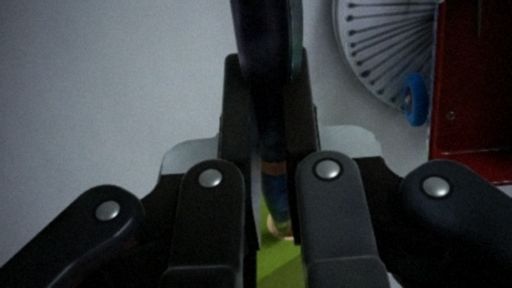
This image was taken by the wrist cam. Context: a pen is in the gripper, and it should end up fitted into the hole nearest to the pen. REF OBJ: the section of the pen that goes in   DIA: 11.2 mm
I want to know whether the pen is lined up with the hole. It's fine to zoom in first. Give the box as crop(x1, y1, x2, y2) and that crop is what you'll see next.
crop(210, 138, 360, 288)
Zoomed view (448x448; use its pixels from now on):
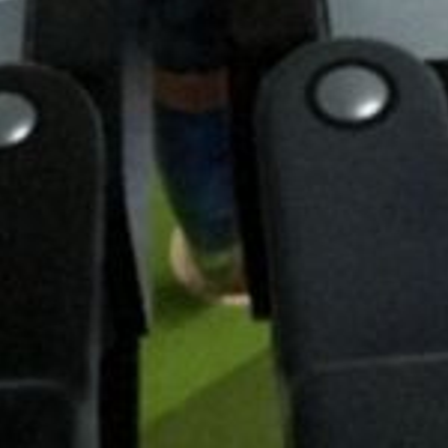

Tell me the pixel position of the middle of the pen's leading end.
(221,285)

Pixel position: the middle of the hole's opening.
(233,249)

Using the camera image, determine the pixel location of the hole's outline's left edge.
(180,254)

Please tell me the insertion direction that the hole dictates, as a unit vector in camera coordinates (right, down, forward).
[0.10, 0.62, 0.78]

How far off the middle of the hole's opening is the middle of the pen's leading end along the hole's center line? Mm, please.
2.1 mm

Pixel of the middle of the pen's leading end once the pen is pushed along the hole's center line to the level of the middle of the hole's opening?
(222,294)

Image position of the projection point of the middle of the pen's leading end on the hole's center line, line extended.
(232,240)

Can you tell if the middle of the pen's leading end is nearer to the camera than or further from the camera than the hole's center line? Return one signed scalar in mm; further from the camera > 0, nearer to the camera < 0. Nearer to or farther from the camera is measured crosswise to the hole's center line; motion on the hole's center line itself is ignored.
-6.0

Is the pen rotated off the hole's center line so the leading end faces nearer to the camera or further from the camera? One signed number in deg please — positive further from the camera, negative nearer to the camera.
1
